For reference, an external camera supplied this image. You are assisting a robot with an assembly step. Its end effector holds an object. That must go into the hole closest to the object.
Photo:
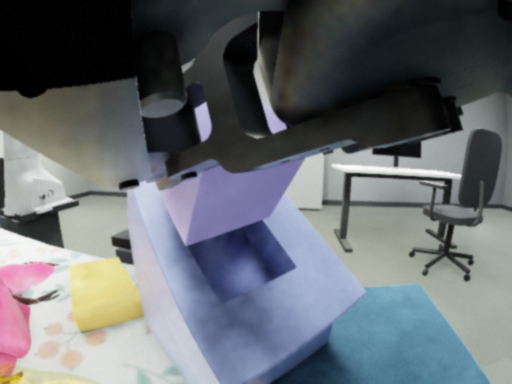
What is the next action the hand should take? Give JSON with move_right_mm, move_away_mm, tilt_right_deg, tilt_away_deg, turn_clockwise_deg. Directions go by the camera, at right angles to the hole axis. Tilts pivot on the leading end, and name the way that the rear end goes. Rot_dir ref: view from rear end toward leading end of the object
{"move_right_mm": 24.9, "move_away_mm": -14.1, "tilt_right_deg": 0, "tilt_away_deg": 6, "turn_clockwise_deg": 1}
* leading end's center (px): (209, 194)
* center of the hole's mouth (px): (237, 245)
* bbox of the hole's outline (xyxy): [174, 204, 298, 304]
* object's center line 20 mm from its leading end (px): (217, 167)
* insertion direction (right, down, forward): [-0.35, 0.72, 0.59]
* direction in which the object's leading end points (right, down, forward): [-0.33, 0.66, 0.67]
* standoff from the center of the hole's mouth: 14.9 mm
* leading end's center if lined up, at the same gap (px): (246, 228)
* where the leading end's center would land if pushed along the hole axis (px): (203, 212)
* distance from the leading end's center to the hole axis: 28.6 mm
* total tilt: 6 degrees
